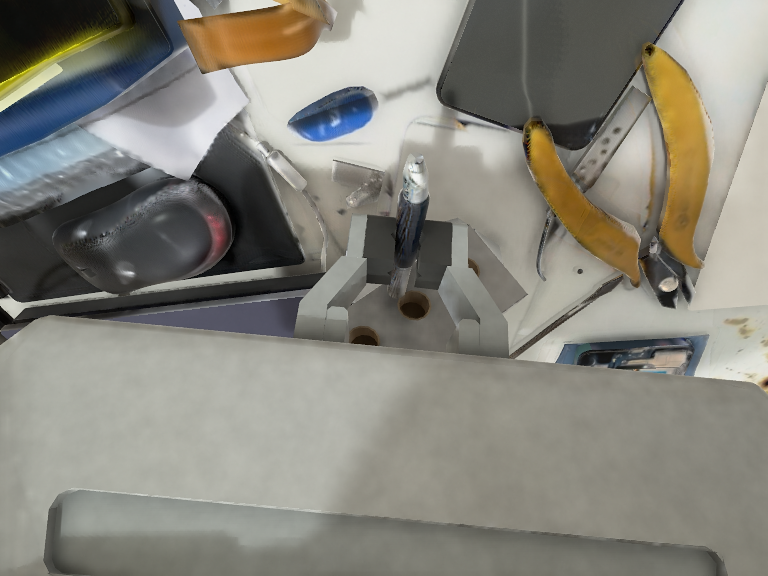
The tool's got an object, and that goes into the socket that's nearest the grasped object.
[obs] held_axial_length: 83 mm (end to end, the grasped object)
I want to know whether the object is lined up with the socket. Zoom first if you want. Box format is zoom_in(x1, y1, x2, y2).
zoom_in(340, 240, 450, 350)
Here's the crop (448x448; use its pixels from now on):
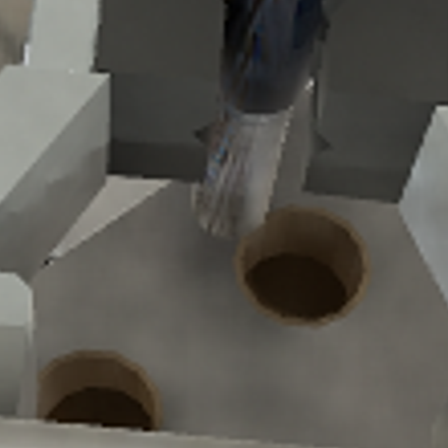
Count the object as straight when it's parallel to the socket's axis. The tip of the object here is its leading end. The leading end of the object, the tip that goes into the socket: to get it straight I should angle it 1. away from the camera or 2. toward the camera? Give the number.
1
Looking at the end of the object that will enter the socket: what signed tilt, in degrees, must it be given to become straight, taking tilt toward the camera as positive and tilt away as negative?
-7.9°
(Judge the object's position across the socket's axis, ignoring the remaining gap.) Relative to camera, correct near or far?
Near
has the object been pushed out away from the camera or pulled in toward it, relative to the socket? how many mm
pushed out away from the camera, 3 mm
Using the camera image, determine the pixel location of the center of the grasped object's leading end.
(228, 209)
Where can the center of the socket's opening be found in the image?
(302, 265)
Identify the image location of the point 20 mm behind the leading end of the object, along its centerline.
(241, 122)
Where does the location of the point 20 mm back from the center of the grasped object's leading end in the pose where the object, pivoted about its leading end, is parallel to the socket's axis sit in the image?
(235, 149)
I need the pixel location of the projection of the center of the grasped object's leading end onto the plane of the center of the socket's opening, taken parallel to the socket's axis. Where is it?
(227, 223)
